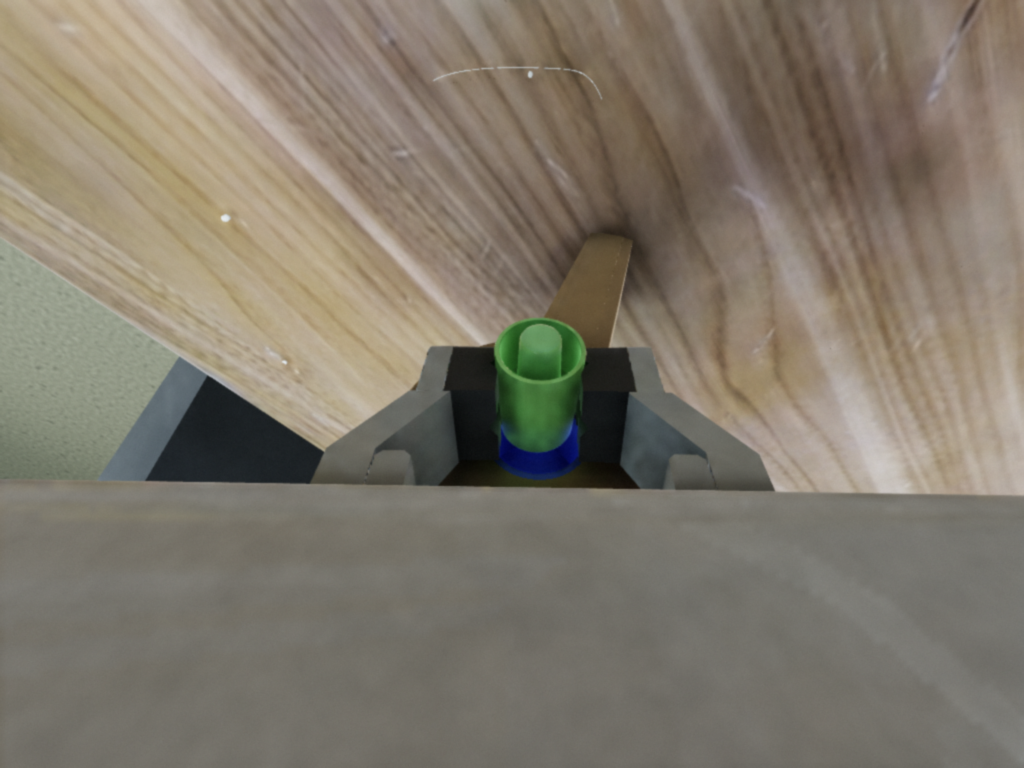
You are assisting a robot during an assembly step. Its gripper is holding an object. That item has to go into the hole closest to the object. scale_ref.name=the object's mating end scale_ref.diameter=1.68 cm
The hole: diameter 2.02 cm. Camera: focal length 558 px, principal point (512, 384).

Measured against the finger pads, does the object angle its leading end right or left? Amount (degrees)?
left, 2 degrees
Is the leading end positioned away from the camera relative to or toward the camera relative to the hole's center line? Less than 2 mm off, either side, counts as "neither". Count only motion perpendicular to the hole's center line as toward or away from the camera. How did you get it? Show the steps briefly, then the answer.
Leading end at (536, 423), hole at (537, 435)
Gap along the axis ≈ 1.4 mm
Pushed straight in, it lands at (536, 427)
Its miss has a component of 8.6 px away from the camera
Scale that way ≈ 3.5 px/mm
Offset = 8.6 / 3.5 = 2.5 mm
Answer: away
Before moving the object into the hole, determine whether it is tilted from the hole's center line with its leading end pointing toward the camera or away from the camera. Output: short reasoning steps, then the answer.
If it were straight, the object would be seen about 40° from end-on
It's seen about 36° from end-on
Its tail end leans 40 - 36 = 4° toward the camera, so its leading end points away from the camera
Answer: away
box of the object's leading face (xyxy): [500, 395, 572, 453]
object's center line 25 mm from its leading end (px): (540, 344)
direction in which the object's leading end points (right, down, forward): [0.00, 0.64, 0.77]
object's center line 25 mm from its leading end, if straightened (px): (543, 337)
